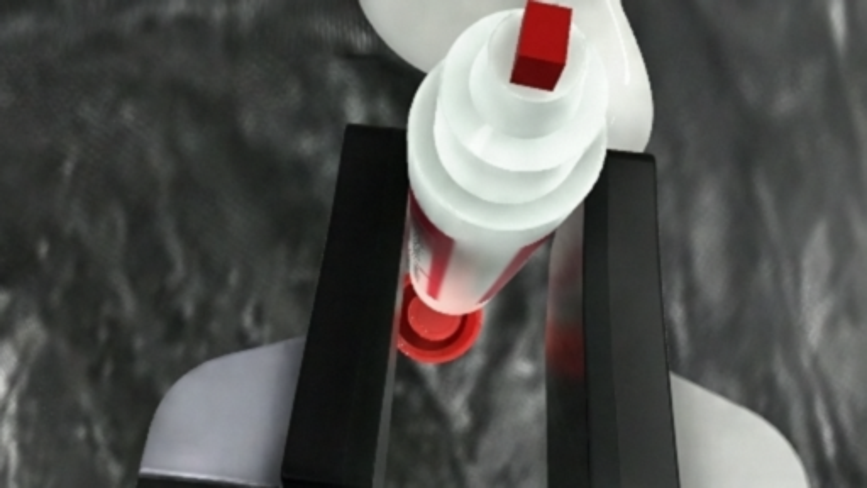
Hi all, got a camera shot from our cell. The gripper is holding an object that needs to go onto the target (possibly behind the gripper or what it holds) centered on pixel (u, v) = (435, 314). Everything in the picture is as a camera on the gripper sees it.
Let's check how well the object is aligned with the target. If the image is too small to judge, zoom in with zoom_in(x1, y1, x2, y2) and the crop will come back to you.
zoom_in(300, 120, 560, 380)
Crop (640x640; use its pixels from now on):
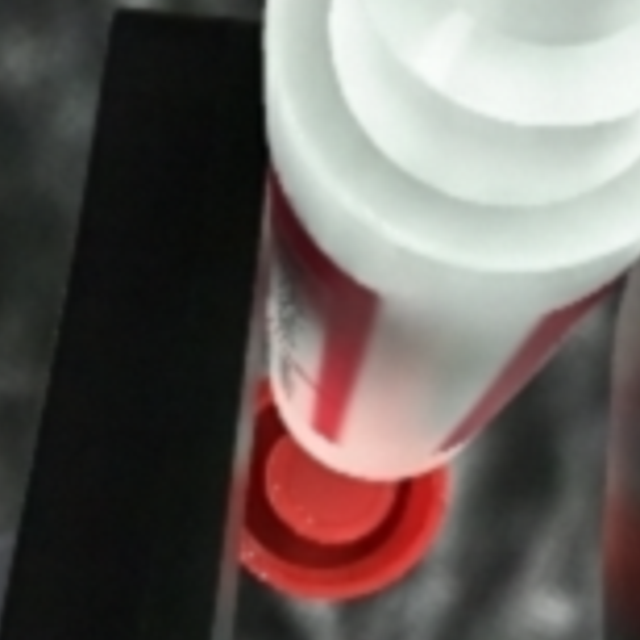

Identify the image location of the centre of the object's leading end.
(382, 368)

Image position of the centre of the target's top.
(334, 478)

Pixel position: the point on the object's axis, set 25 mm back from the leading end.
(401, 318)

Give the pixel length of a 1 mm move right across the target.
13.2

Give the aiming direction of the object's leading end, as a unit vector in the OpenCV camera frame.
[-0.02, 0.15, 0.99]

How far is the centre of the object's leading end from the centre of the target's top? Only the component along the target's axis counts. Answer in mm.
Unclear from nearly end-on: probably 0 to 6 mm. A side view would settle it.

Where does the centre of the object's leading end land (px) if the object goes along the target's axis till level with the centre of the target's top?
(380, 368)

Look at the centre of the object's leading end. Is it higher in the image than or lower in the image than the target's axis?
higher

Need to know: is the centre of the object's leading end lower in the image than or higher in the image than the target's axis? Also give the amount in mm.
higher, 8.3 mm

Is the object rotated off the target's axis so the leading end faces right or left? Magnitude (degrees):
right, 3 degrees

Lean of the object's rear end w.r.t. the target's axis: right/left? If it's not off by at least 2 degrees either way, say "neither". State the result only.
left

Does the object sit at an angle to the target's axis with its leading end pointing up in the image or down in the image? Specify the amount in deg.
down, 5 degrees

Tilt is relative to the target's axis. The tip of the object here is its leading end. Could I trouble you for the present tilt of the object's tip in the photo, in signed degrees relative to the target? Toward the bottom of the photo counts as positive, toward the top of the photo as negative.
+5°

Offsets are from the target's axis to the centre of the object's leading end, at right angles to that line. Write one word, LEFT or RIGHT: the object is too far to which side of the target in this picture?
RIGHT

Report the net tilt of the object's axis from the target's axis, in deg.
5 degrees
